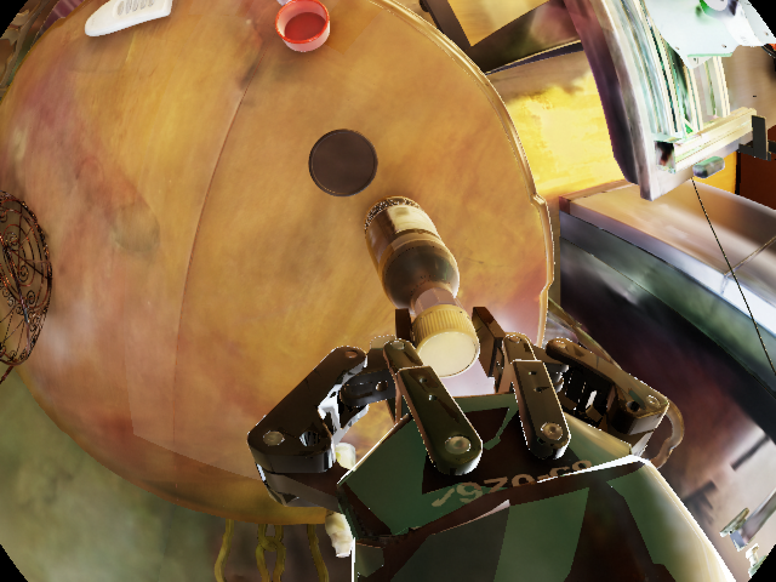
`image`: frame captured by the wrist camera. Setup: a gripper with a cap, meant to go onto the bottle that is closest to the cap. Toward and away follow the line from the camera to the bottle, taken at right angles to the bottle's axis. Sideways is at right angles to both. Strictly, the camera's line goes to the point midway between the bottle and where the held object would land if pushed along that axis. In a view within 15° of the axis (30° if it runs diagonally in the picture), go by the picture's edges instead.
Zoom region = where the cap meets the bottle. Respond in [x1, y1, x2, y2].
[380, 240, 510, 370]
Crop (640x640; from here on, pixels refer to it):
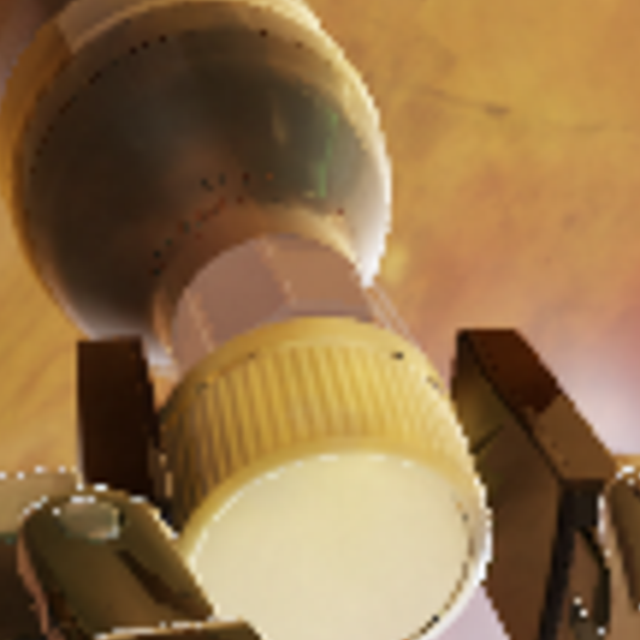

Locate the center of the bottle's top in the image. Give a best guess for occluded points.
[314, 403]

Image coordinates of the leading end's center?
[301, 448]

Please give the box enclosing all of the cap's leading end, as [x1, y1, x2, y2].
[147, 316, 451, 566]

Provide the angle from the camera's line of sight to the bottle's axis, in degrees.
36.6

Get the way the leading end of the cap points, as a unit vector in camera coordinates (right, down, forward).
[-0.02, -0.51, 0.86]

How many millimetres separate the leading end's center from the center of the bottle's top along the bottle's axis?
9 mm

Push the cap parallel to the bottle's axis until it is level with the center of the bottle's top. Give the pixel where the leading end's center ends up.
[280, 403]

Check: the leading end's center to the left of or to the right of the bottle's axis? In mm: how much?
3 mm left

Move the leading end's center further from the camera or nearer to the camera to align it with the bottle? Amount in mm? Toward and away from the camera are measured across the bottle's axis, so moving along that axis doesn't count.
2 mm further

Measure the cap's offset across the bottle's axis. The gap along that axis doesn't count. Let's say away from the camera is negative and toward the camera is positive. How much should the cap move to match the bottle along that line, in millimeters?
-2 mm

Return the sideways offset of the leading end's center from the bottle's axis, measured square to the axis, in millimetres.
4
